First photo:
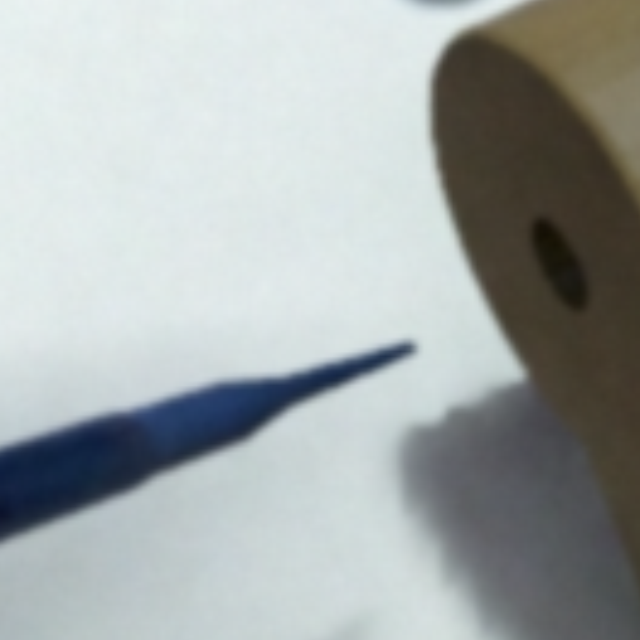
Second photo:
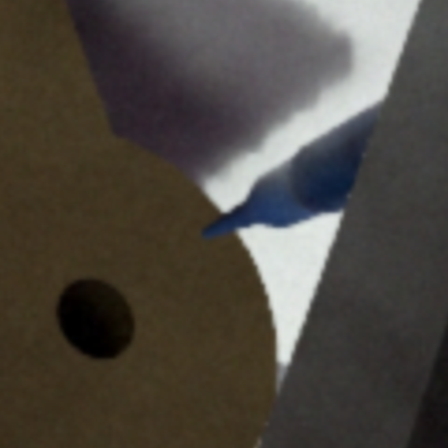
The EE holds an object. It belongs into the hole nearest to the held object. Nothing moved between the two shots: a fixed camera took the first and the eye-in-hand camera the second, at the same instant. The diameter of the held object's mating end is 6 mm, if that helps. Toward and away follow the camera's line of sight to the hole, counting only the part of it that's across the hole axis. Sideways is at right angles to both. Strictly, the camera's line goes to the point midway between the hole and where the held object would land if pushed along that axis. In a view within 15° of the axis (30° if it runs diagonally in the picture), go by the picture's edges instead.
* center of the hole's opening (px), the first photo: (559, 265)
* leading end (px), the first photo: (412, 347)
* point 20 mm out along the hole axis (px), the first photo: (324, 379)
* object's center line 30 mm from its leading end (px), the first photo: (81, 466)
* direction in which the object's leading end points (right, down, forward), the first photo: [0.85, -0.30, 0.43]
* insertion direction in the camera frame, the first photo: [0.89, -0.43, 0.16]
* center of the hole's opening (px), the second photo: (96, 318)
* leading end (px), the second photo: (207, 233)
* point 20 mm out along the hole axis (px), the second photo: (211, 232)
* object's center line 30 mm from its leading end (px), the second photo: (339, 169)
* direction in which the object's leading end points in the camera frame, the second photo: [-0.46, 0.18, 0.87]
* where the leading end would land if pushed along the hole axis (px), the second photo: (146, 278)
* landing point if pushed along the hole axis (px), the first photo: (534, 287)
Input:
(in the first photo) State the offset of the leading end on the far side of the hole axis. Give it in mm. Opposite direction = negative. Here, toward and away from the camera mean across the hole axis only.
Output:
6.9
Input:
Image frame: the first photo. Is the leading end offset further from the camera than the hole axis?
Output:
yes
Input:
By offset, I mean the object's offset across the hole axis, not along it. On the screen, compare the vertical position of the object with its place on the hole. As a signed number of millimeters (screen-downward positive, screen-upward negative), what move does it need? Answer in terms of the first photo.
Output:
-0.7 mm
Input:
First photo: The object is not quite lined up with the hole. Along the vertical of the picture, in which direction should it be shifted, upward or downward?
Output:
Upward
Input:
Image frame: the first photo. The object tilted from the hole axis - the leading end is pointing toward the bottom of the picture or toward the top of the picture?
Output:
down
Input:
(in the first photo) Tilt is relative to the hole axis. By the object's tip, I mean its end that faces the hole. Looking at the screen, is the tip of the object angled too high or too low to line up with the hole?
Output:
Too low
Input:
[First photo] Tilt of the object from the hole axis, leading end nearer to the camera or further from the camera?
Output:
further
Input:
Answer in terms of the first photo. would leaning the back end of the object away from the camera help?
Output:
yes
